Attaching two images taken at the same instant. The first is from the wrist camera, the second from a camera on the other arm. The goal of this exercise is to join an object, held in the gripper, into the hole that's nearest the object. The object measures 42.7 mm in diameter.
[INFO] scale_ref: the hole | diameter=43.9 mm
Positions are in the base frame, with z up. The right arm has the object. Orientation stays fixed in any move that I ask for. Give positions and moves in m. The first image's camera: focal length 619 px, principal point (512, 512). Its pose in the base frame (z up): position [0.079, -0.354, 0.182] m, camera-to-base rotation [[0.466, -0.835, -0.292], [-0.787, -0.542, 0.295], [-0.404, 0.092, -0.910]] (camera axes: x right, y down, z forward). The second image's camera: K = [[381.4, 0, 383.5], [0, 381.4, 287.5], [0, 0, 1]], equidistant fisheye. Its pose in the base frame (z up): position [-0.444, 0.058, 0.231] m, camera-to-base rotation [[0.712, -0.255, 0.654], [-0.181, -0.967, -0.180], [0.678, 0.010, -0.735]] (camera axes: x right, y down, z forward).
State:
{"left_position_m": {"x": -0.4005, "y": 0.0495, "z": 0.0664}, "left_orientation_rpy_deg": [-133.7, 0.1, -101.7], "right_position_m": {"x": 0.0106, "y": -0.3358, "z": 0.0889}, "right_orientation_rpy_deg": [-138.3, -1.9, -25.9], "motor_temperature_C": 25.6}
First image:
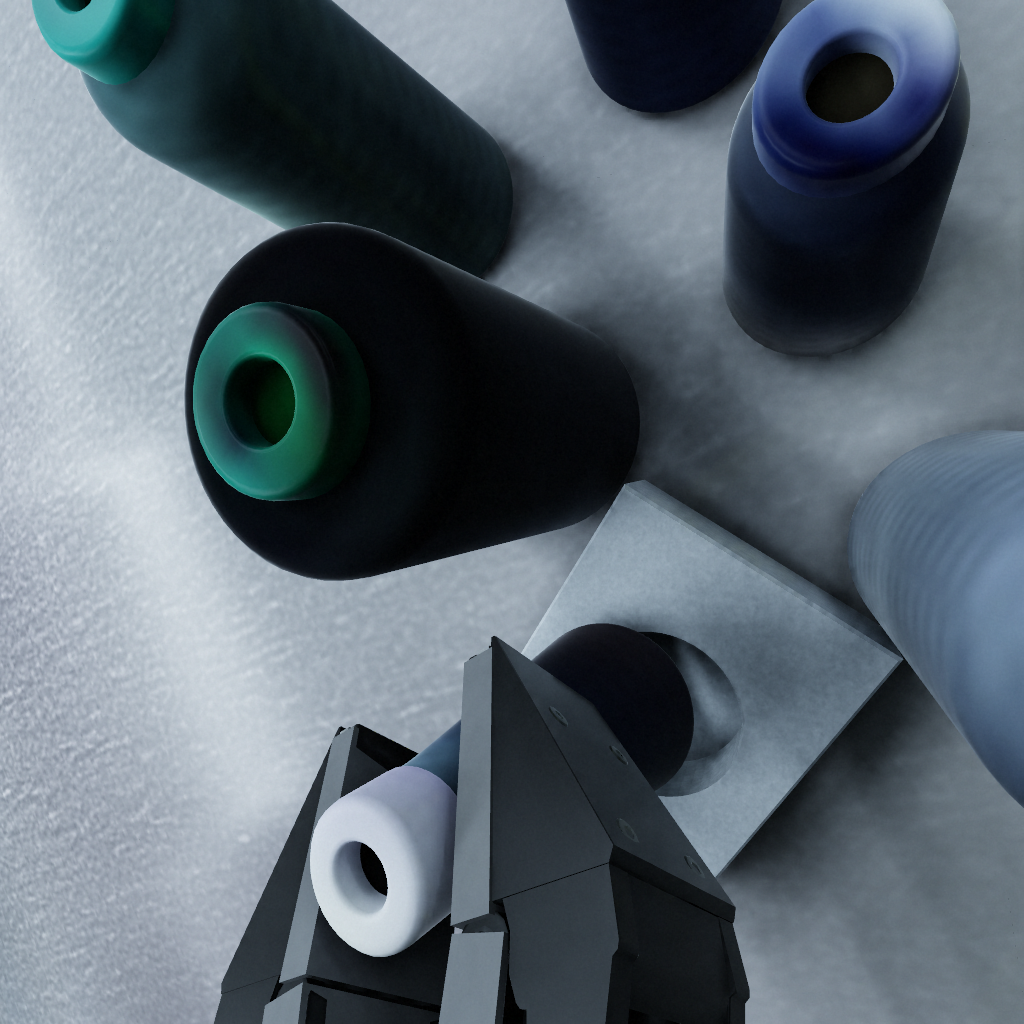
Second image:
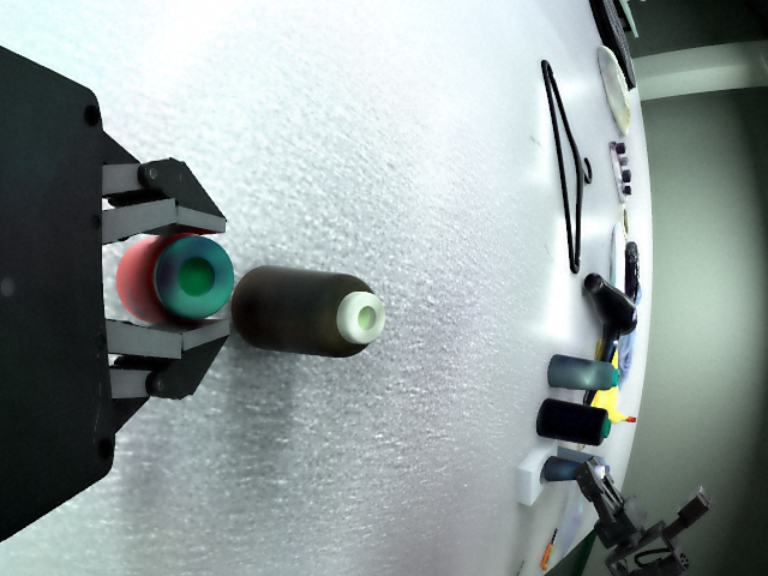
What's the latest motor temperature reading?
25.6 C
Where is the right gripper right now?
{"x": 0.0106, "y": -0.3358, "z": 0.0889}
